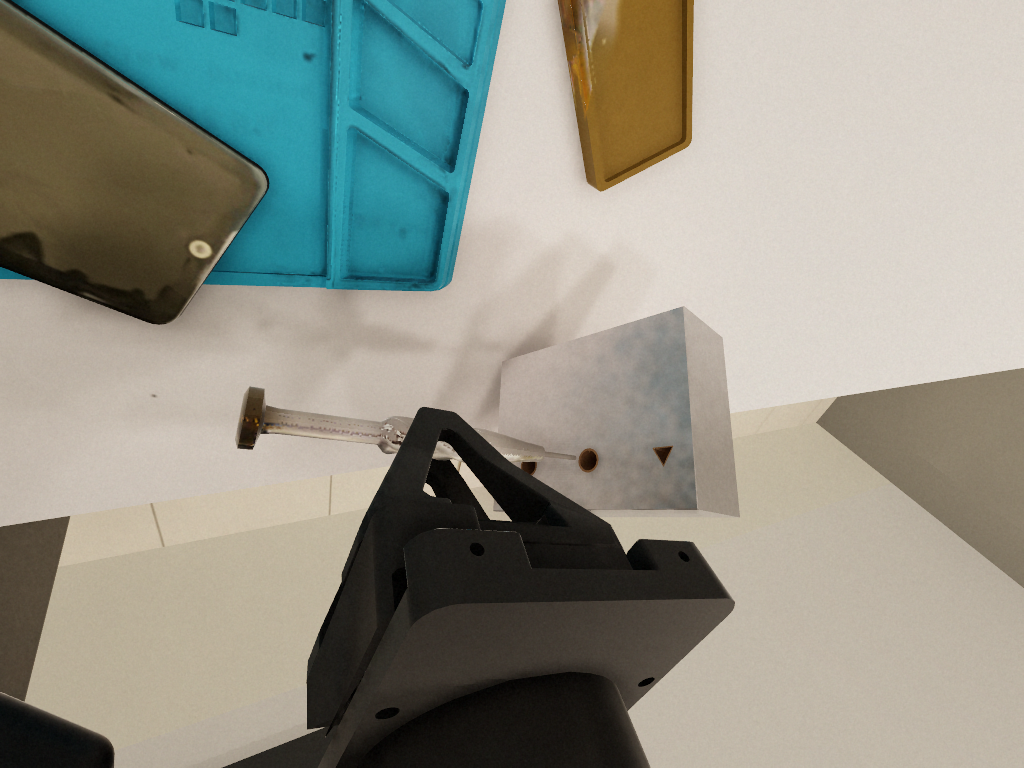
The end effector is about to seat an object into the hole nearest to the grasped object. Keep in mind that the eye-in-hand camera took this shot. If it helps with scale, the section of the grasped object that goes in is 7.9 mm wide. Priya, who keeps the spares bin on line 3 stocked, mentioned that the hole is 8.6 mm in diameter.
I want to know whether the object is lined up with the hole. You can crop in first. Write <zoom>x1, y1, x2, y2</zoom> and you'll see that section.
<zoom>520, 400, 620, 500</zoom>
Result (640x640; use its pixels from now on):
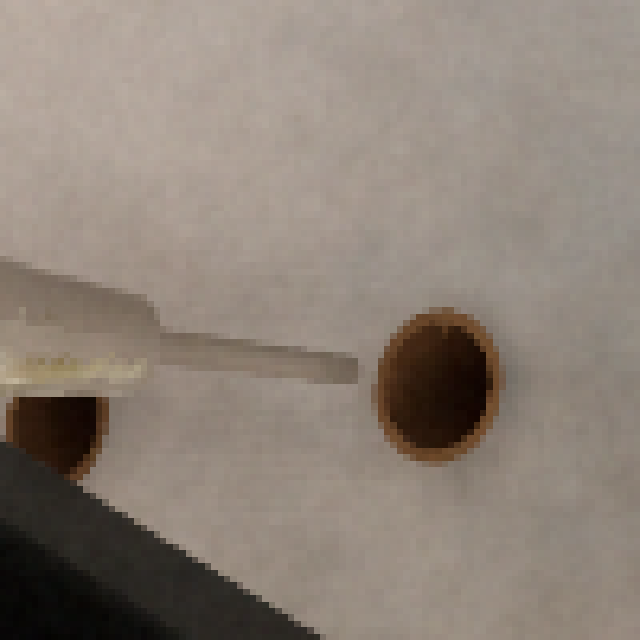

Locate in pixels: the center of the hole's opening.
(437, 386)

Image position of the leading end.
(351, 370)

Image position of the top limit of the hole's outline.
(451, 324)

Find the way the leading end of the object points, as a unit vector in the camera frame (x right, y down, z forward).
[0.86, 0.17, 0.49]

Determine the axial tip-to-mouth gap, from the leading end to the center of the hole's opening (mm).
4.9 mm

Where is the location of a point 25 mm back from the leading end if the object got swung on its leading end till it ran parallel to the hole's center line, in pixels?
(107, 307)

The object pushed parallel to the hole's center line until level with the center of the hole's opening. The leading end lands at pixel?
(394, 381)

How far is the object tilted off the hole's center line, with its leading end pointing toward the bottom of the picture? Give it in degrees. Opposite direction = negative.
-6

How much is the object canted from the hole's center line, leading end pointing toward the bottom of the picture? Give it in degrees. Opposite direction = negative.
-6

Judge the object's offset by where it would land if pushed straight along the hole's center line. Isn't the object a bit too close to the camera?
No

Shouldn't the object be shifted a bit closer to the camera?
Yes

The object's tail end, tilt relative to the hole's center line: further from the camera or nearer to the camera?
further

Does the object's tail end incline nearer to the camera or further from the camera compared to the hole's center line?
further
